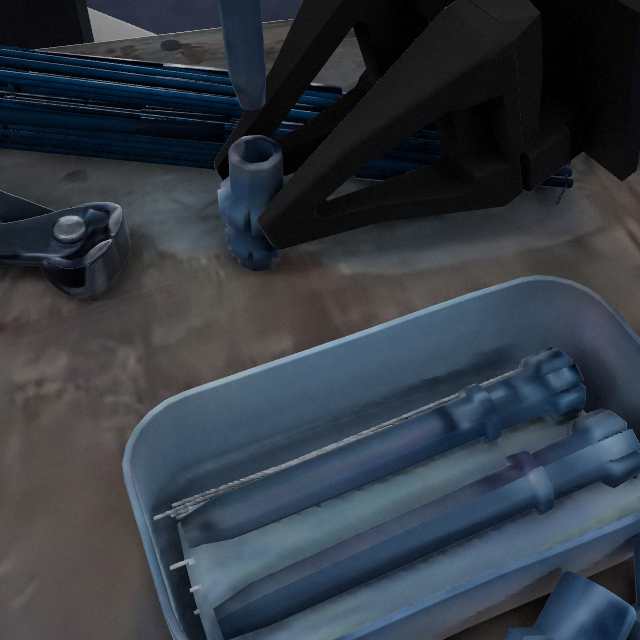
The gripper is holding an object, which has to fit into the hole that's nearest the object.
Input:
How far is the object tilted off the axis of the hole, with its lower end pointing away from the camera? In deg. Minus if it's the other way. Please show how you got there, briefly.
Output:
If it were straight, the object would be seen about 55° from end-on
It's seen about 55° from end-on
Its top leans 55 - 55 = 0°
Answer: 0

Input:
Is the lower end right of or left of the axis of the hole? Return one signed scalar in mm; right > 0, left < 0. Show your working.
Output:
Lower end at (252, 102), hole at (255, 150)
Gap along the axis ≈ 15.5 mm
Pushed straight in, it lands at (253, 150)
Its miss has a component of 1.6 px left
Scale that way ≈ 3.62 px/mm
Offset = 1.6 / 3.62 = 0.4 mm
Answer: -0.4

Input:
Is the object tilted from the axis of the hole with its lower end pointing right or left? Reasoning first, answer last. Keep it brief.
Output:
Lower end at (252, 102)
20 mm back along its center line: (244, 31)
If it were straight, that would be at (250, 31)
The difference has a component of 5.7 px left
At about 4.19 px/mm, that's 5.7 / 4.19 = 1.4 mm
Its top leans asin(1.4 / 20) = 4° that way, so its lower end points right
Answer: right
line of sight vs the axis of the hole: 52°
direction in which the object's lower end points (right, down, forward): [0.02, 0.62, 0.78]
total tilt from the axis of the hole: 4°
